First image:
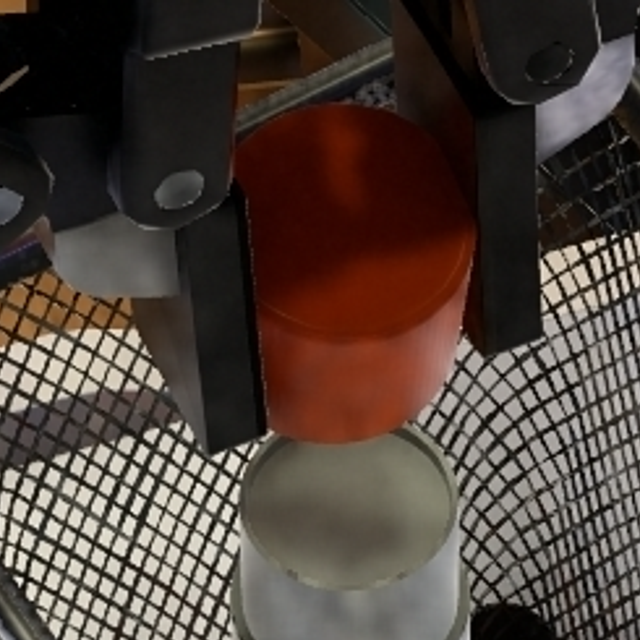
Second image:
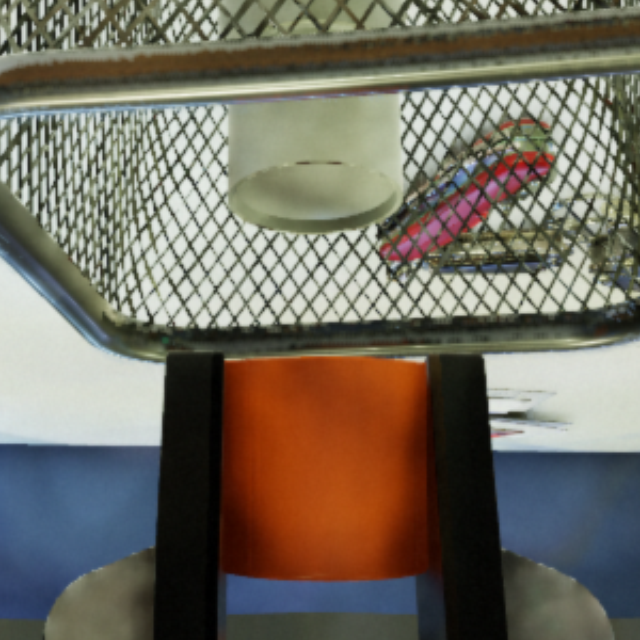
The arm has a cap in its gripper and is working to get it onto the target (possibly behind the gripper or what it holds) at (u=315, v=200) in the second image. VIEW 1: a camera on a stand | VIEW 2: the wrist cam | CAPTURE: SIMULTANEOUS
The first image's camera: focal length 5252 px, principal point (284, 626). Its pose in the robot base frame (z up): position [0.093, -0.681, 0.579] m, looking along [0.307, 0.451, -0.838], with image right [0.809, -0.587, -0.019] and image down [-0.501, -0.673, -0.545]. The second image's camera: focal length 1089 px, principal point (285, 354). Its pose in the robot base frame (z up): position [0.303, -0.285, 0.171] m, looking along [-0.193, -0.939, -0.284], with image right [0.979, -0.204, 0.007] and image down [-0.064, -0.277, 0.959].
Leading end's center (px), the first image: (328, 325)
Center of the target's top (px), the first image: (348, 498)
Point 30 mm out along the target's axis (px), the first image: (345, 335)
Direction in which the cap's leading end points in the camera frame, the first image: [-0.05, 0.38, 0.92]
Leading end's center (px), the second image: (322, 365)
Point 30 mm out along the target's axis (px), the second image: (318, 415)
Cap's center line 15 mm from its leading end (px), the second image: (321, 486)
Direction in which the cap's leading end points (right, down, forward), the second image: [0.00, -1.00, 0.09]
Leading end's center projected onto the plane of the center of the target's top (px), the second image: (319, 183)
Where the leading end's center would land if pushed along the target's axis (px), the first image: (331, 461)
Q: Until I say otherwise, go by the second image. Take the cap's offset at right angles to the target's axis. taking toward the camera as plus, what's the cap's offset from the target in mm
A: +5.3 mm
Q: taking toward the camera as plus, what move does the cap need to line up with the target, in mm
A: -5.3 mm
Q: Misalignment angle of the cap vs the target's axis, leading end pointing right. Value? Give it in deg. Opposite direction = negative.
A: 1
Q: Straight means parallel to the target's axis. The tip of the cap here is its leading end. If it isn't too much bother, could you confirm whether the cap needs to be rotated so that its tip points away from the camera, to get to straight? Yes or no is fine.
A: Yes
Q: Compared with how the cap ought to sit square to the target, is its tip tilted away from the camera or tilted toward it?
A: Toward it
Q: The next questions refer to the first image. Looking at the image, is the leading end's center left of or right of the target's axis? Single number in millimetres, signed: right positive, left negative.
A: -1.8
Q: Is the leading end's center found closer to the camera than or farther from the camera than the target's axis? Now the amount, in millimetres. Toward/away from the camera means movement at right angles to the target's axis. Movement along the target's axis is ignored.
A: 5.1 mm farther
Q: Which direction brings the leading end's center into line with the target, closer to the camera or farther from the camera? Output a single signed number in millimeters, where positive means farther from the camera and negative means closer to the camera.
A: -5.1
